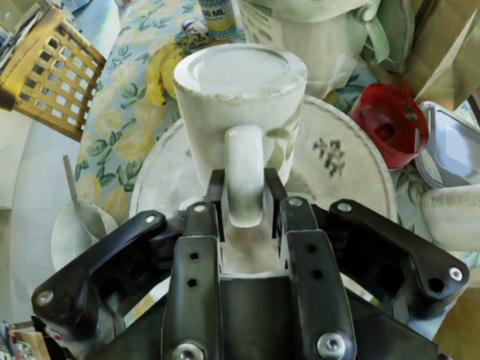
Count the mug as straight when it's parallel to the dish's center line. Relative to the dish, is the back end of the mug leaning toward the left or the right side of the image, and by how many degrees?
Toward the right side, 6 degrees
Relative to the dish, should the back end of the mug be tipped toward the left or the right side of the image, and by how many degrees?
Toward the left side, 6 degrees
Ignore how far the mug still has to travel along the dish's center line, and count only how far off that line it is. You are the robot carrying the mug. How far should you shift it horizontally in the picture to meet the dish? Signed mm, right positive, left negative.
+11.9 mm
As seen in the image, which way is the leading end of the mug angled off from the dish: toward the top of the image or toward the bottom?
bottom
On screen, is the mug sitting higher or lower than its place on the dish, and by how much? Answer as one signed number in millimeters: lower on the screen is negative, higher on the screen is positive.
+32.0 mm
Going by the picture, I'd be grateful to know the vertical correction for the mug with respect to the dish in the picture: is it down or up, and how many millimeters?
Down, 32.0 mm
